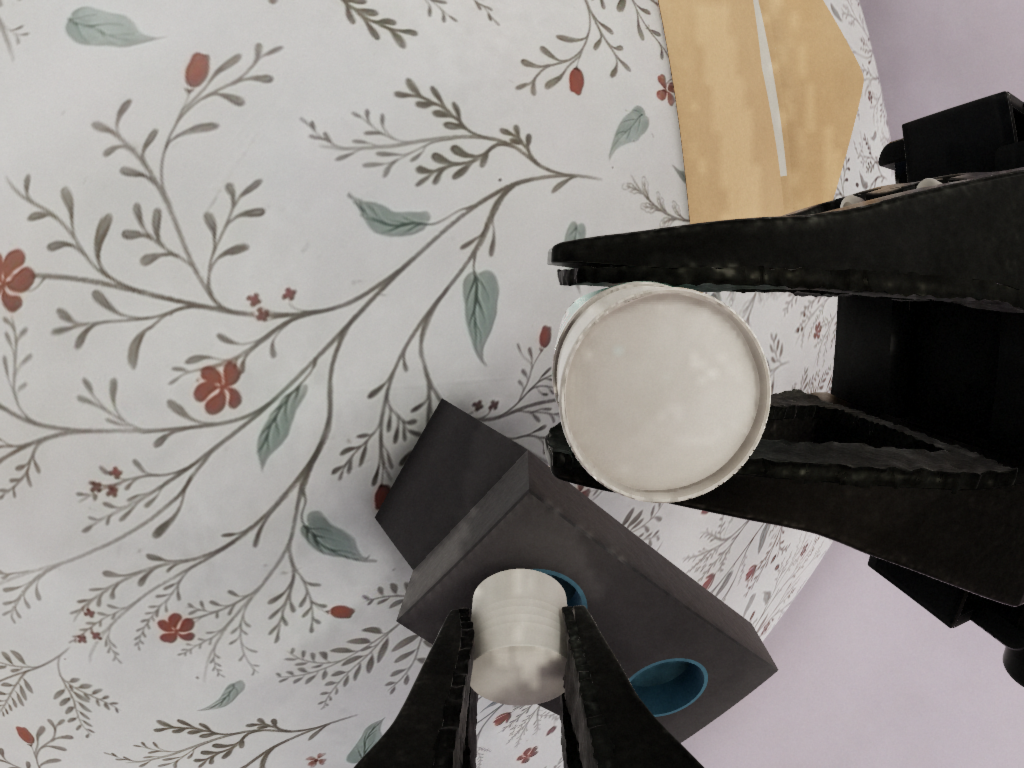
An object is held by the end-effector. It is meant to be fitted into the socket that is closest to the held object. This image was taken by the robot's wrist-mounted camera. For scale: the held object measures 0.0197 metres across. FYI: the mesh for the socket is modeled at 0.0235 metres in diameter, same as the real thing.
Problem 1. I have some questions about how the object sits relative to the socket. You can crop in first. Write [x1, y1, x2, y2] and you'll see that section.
[340, 428, 680, 768]
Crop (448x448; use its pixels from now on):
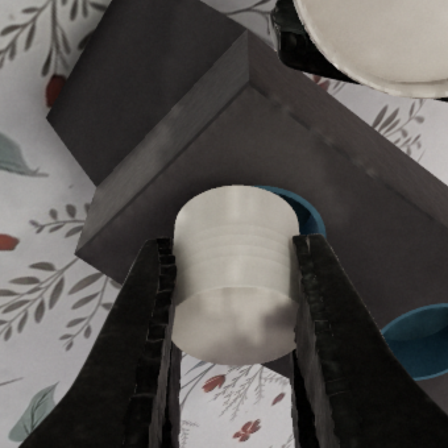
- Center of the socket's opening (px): (255, 241)
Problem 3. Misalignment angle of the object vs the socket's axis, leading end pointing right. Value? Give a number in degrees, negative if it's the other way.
-1
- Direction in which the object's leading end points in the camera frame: [0.00, -0.35, 0.94]
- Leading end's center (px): (236, 229)
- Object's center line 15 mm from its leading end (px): (237, 300)
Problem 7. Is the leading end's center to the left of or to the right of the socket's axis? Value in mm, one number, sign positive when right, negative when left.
-3.3
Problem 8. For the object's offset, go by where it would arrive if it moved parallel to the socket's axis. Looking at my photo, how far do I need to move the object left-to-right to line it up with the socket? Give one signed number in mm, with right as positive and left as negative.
+3.3 mm
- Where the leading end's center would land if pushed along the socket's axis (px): (236, 190)
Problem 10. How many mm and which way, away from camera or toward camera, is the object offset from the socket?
12.0 mm toward the camera.
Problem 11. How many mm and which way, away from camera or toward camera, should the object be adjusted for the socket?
12.0 mm away from the camera.
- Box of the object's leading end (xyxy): [175, 184, 298, 269]
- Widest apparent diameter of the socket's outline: 128 px
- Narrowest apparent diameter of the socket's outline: 96 px
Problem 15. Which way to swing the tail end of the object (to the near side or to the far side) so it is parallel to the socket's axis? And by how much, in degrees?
Near side, 7°
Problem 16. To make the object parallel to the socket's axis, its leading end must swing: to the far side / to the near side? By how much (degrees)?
Far side, 7°
